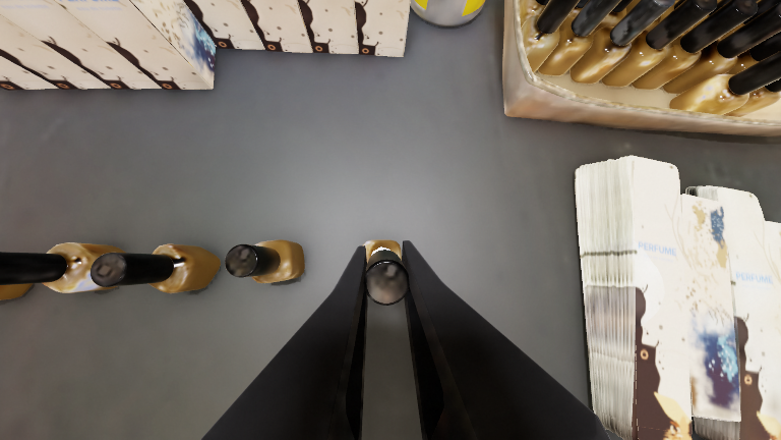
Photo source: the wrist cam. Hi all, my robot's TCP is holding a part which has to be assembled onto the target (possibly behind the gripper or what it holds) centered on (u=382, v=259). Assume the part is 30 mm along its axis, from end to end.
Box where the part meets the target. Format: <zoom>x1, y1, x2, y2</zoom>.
<zoom>320, 220, 430, 330</zoom>
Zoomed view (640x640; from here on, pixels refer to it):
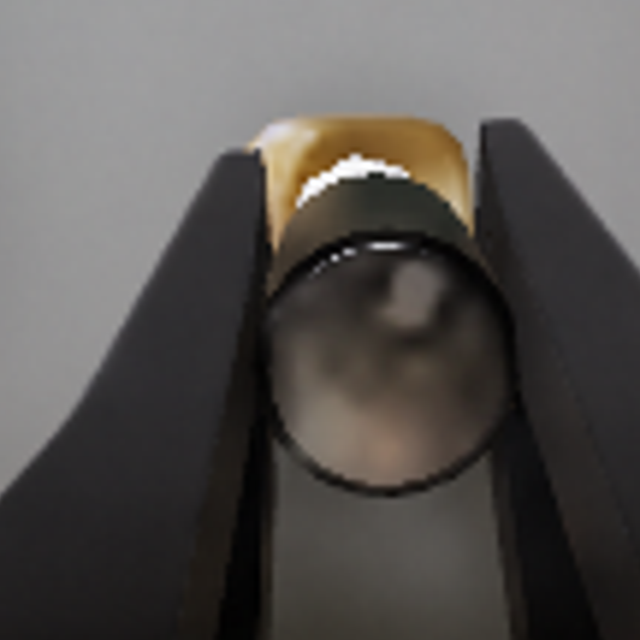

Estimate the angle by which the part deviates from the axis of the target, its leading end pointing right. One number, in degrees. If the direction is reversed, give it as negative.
0

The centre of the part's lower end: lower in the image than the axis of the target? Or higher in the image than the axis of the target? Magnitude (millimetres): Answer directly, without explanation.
4 mm lower

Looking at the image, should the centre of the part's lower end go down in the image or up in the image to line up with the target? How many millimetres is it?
4 mm up

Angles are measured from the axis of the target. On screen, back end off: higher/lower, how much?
Lower, 10°

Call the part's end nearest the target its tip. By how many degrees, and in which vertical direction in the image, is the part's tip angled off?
10° up

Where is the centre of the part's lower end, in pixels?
[375, 271]

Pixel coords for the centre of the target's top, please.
[361, 227]

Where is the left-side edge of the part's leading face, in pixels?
[272, 271]

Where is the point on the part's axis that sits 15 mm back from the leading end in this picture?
[380, 313]

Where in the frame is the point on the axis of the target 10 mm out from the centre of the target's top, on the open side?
[363, 225]

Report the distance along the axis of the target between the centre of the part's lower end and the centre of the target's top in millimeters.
Can't tell exactly from nearly end-on: about 1 to 15 mm. A look from the side would settle it.

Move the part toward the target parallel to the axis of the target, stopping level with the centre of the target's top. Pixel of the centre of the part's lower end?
[371, 269]

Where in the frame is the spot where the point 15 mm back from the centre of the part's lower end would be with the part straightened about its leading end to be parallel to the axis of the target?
[381, 275]
